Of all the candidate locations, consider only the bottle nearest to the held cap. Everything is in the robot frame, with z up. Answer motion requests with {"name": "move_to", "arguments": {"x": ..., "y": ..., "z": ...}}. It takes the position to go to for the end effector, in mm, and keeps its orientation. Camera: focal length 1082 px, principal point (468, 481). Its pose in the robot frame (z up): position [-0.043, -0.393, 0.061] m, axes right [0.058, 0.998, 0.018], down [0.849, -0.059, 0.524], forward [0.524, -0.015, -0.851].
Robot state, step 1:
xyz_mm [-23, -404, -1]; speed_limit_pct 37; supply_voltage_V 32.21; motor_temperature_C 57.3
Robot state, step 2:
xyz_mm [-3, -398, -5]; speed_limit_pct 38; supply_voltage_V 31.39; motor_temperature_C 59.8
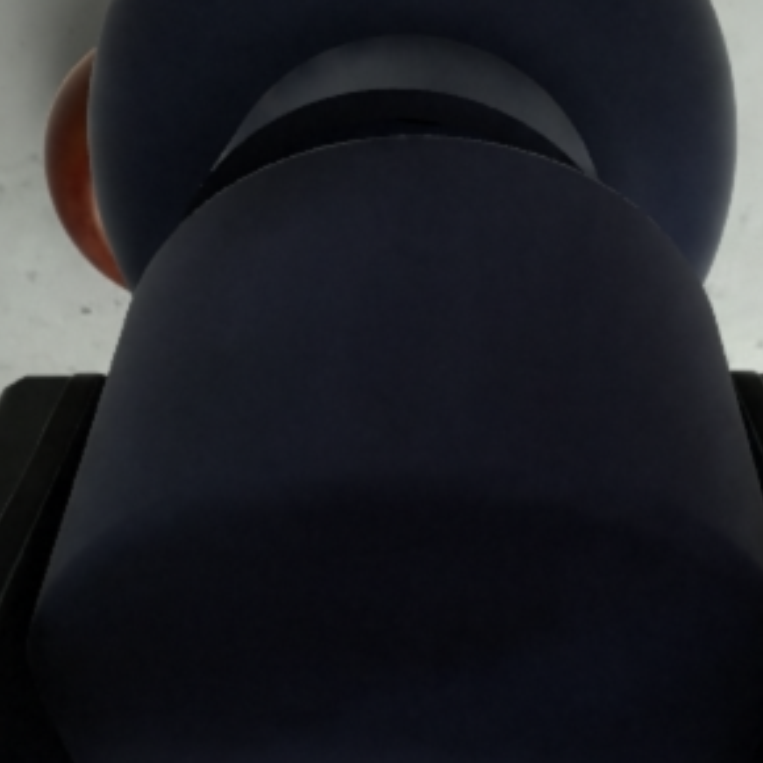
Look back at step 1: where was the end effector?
[-23, -404, -1]

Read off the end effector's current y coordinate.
-398

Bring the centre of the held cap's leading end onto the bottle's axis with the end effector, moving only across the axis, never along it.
{"name": "move_to", "arguments": {"x": -5, "y": -400, "z": -5}}
